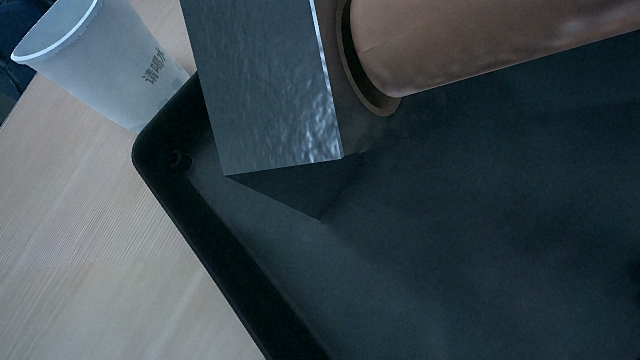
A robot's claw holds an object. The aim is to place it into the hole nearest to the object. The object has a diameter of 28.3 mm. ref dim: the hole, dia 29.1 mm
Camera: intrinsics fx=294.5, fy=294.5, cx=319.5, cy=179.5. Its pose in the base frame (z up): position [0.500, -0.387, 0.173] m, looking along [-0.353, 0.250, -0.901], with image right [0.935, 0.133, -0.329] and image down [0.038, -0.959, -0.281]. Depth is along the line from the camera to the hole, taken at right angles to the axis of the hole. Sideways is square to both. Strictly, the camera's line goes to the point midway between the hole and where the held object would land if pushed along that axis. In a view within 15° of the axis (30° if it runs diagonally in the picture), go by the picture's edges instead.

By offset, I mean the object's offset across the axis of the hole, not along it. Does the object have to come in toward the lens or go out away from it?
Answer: out
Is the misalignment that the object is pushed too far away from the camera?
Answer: No
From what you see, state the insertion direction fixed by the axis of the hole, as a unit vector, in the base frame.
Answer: [-0.93, 0.00, -0.37]
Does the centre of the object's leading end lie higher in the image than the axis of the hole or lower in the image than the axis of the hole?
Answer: Higher
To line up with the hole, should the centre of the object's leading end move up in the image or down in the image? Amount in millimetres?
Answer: Down, 2 mm
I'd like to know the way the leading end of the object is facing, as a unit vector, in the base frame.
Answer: [-0.91, 0.03, -0.42]
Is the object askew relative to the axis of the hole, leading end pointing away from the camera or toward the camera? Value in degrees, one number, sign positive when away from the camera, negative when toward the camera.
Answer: 4
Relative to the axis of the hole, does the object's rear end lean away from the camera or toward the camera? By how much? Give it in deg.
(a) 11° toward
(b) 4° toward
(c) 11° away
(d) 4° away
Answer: b
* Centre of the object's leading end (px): (383, 41)
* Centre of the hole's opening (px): (375, 53)
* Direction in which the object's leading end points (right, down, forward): [-0.70, 0.06, 0.71]
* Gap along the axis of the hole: 4 mm
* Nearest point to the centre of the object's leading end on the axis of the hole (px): (387, 48)
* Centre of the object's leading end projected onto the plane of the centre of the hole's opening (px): (371, 46)
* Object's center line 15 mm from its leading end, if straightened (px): (445, 15)
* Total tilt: 4°
